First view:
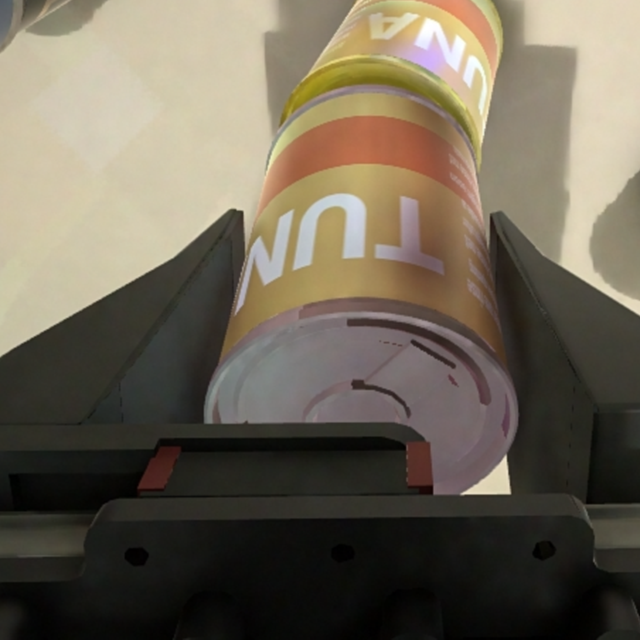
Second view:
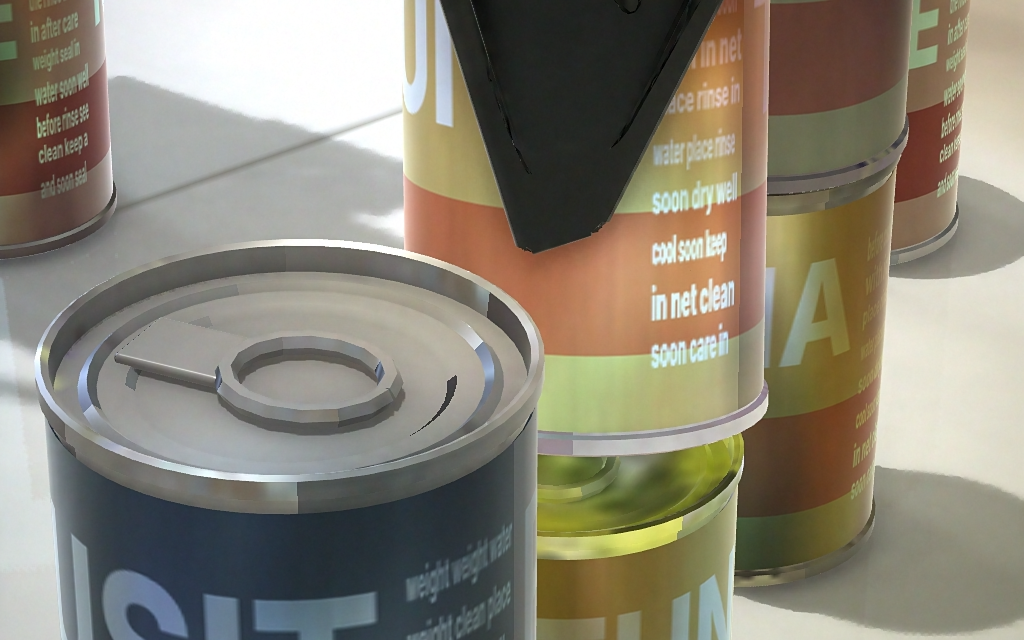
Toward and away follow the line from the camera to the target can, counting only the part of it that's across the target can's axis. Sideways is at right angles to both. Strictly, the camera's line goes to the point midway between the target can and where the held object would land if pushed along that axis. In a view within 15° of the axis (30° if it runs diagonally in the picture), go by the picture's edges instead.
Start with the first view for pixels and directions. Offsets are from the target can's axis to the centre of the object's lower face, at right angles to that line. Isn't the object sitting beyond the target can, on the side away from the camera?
Yes
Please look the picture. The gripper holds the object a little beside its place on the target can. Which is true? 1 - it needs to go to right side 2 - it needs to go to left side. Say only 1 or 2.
2
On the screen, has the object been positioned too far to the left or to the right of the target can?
It has been positioned too far to the right.
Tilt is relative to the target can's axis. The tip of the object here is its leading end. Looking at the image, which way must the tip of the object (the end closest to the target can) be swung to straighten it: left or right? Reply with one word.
right
